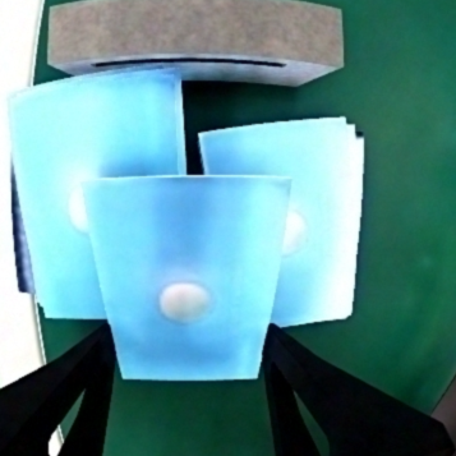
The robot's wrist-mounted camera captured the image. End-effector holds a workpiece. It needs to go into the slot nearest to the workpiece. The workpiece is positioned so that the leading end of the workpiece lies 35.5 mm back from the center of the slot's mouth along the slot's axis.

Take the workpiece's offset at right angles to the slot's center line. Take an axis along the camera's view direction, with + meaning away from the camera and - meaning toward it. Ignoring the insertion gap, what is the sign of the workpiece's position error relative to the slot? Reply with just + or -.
-
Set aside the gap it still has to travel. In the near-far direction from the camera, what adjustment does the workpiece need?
Move it farther from the camera.
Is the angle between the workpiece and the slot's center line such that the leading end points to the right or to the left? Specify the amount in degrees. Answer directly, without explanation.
1° left
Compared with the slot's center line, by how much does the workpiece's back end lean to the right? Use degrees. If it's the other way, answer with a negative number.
1
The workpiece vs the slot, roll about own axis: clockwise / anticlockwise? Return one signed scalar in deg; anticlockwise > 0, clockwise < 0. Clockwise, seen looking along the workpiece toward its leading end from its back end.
0
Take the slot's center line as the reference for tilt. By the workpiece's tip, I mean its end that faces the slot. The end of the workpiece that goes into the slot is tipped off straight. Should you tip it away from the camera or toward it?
away
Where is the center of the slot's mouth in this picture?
(188, 60)
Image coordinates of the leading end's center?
(185, 175)
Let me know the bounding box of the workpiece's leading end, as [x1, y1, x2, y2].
[80, 174, 291, 180]
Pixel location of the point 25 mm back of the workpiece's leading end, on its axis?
(187, 255)
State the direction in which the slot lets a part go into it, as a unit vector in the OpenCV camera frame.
[0.00, -0.92, -0.38]
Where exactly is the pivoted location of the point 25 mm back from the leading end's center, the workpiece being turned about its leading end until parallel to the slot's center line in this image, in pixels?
(185, 263)
